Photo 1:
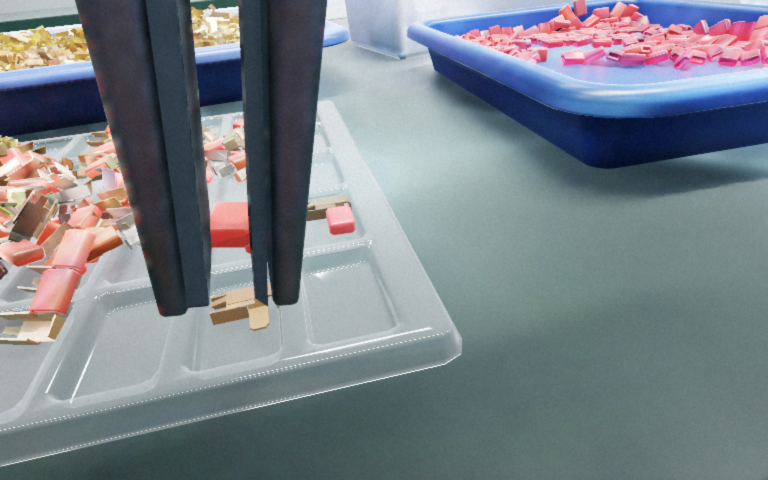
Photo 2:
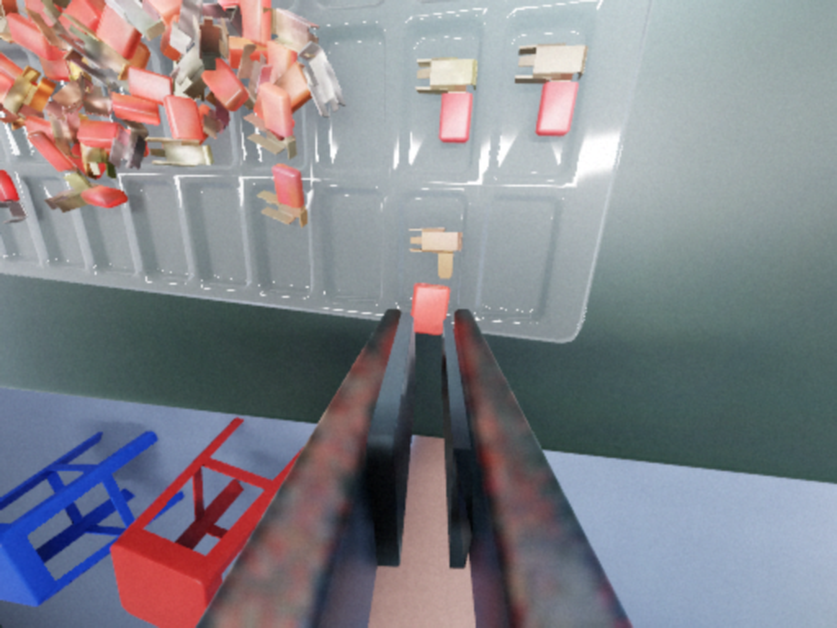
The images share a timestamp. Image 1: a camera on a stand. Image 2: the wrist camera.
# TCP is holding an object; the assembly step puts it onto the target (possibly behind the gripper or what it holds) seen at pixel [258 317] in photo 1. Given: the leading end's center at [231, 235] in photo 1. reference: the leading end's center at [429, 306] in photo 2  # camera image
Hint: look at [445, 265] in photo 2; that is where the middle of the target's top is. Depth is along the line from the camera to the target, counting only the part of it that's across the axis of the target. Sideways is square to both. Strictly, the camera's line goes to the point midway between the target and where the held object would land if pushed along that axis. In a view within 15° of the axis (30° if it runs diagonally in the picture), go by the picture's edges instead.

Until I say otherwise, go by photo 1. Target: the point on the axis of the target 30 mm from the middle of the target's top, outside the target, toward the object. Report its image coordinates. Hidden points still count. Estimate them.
[225, 199]

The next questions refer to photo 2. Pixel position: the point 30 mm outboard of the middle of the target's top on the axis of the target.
[425, 286]

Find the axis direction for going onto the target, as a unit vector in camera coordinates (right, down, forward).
[0.22, -0.29, 0.93]

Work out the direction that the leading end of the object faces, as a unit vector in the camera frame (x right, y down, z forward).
[0.05, -0.32, 0.94]

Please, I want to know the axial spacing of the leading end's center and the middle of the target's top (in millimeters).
25.1 mm

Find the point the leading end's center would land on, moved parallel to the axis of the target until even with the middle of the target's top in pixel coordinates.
[444, 284]

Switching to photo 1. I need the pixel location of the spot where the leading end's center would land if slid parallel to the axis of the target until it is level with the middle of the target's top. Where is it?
[259, 333]

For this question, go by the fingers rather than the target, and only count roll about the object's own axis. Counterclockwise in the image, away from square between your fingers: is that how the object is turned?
No

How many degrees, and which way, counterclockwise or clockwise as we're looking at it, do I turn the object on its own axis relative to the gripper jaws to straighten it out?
7 degrees counterclockwise

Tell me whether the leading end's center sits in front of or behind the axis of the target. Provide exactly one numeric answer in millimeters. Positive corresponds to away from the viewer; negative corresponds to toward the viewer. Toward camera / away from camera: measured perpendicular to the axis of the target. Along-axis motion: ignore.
-5.8

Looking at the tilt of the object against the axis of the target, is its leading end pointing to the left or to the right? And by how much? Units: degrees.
left, 10°

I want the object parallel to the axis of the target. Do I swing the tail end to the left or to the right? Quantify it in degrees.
left, 10°
